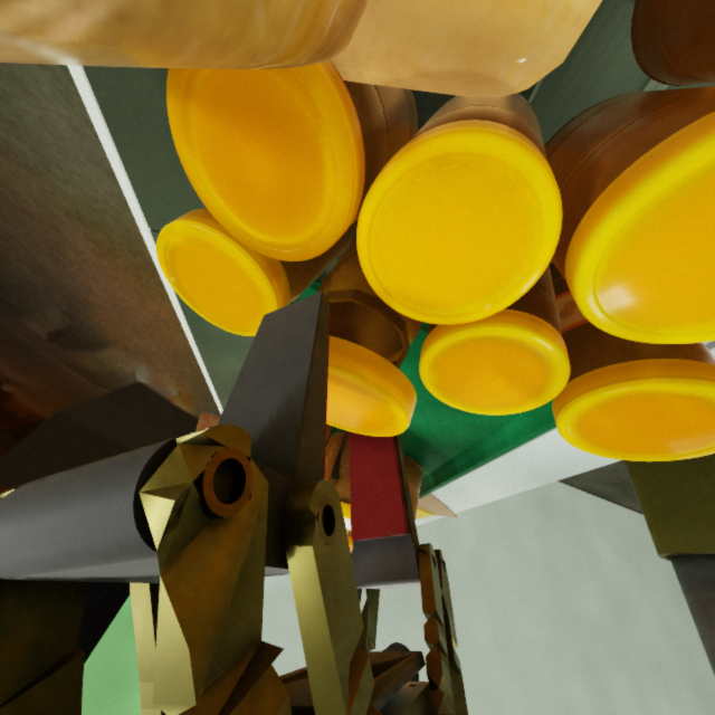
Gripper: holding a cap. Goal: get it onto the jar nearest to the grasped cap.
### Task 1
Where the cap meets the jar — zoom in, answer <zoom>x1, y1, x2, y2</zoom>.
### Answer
<zoom>210, 190, 510, 490</zoom>
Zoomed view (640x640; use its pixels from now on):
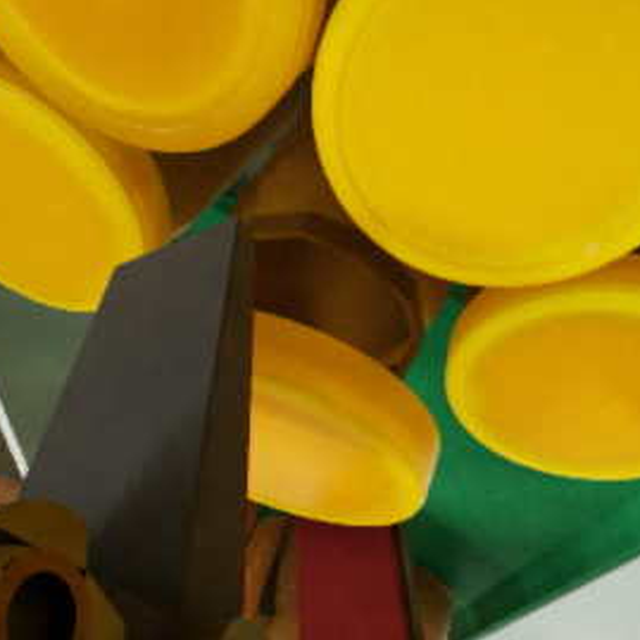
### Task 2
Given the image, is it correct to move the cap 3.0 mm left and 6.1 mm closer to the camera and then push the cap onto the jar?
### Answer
No. That move goes the wrong way. Swing the cap's tail end 8.9 degrees closer to the camera, pivoting on its leading end. Move the cap 3.0 mm left and 6.1 mm farther from the camera. Then guide it straight on.
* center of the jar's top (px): (304, 327)
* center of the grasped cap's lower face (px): (284, 409)
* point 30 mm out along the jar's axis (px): (256, 432)
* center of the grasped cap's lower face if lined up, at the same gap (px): (262, 419)
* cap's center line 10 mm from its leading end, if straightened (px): (265, 452)
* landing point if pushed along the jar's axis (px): (324, 316)
